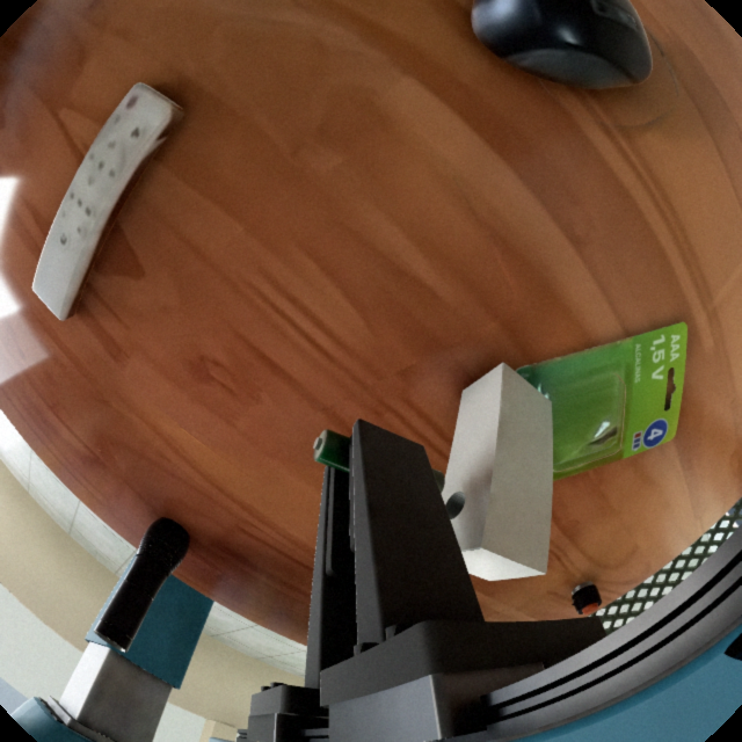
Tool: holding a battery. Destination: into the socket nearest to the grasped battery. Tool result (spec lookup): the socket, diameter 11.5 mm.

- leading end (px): (436, 485)
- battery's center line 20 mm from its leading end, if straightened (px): (389, 459)
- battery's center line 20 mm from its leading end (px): (386, 469)
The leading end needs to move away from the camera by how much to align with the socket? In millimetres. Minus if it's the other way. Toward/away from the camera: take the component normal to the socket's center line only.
3.3
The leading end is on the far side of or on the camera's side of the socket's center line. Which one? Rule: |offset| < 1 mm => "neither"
camera's side
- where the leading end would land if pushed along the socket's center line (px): (463, 500)
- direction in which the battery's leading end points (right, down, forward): [0.86, 0.41, 0.29]
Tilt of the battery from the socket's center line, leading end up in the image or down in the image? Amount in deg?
up, 9°
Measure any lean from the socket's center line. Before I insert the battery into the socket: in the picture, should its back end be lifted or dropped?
Lifted
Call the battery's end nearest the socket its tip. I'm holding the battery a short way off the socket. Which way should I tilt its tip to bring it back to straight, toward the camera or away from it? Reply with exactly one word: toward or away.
toward
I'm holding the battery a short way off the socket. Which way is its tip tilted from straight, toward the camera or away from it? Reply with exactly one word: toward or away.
away
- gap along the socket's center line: 12.8 mm
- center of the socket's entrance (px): (454, 505)
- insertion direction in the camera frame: [0.82, 0.54, 0.18]
